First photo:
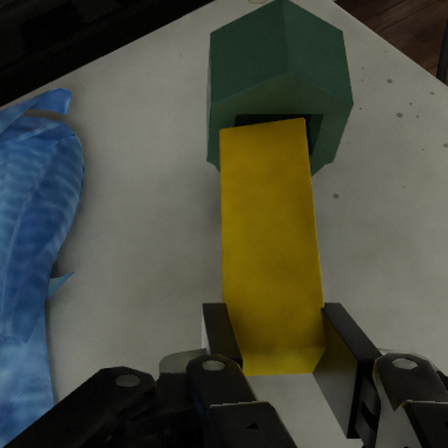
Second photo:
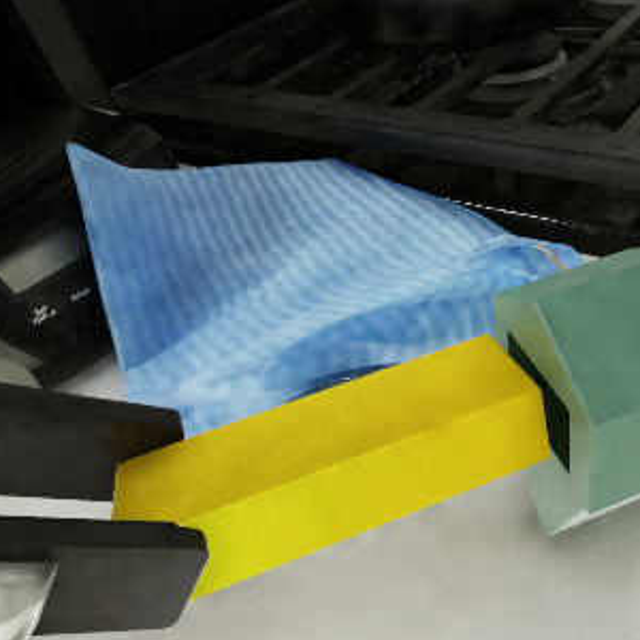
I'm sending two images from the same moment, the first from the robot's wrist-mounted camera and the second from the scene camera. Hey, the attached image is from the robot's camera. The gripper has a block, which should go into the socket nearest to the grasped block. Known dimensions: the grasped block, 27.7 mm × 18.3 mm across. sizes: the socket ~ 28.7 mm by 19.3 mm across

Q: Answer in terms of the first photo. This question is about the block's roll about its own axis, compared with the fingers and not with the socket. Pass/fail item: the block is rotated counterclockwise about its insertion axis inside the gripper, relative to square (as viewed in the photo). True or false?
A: True
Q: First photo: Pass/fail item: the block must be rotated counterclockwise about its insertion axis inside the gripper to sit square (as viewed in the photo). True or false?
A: False
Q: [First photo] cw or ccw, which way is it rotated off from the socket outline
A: ccw
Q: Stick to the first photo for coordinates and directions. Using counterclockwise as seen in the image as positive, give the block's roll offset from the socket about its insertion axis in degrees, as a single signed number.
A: 11
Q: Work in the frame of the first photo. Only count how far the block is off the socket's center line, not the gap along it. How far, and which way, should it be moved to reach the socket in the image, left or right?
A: 4 mm right
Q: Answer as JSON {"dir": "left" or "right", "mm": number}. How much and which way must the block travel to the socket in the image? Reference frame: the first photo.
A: {"dir": "right", "mm": 4}
